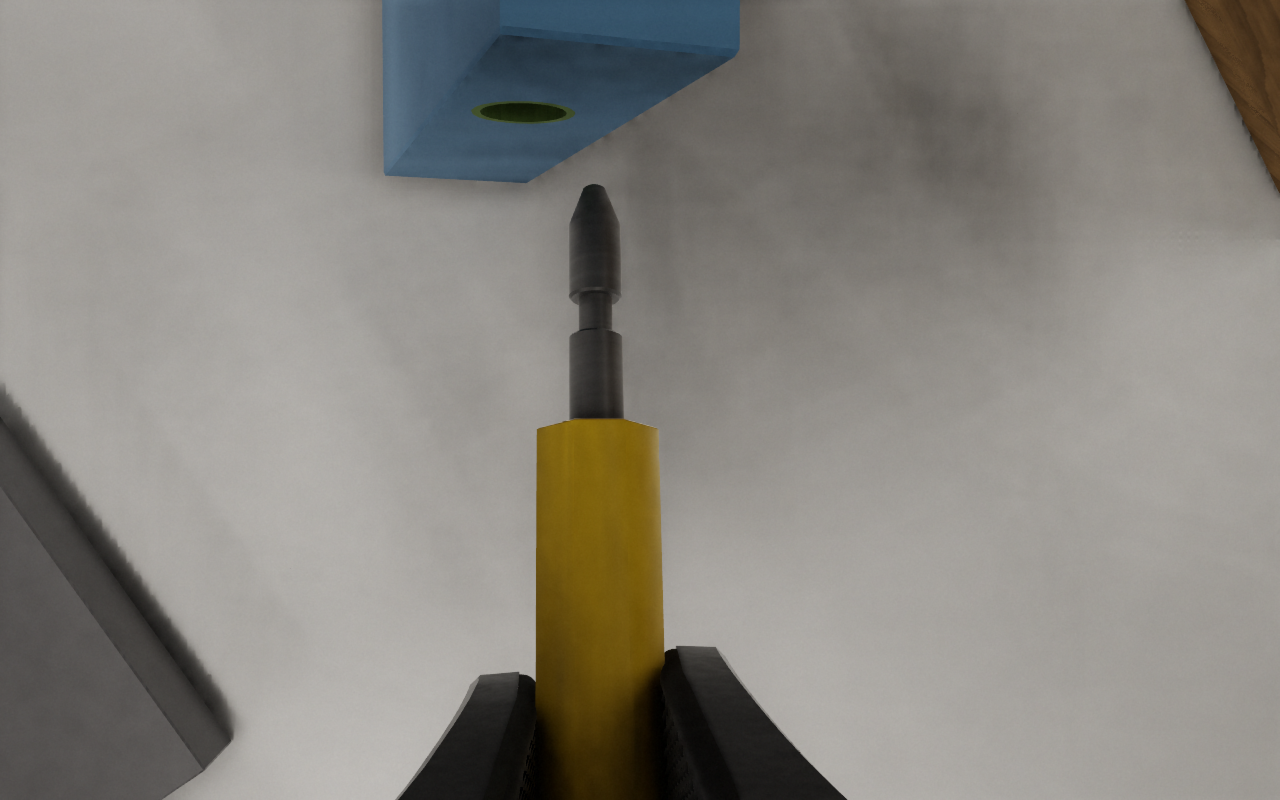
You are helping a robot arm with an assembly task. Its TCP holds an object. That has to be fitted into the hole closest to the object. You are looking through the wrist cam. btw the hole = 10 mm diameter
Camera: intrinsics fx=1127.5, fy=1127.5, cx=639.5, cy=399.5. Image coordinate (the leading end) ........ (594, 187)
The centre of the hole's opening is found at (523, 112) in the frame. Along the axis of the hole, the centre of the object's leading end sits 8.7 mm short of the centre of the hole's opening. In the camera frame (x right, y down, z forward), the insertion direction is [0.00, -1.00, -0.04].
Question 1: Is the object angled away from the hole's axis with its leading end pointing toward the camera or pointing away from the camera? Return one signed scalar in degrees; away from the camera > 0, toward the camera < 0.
18
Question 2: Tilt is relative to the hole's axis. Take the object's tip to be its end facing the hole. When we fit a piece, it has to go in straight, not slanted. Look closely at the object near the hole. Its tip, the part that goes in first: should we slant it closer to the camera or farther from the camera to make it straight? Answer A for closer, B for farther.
A
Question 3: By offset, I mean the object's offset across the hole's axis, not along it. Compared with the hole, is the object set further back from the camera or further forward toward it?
Further forward
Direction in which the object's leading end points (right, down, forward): [-0.02, -0.96, 0.27]
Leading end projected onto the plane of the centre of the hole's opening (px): (594, 112)
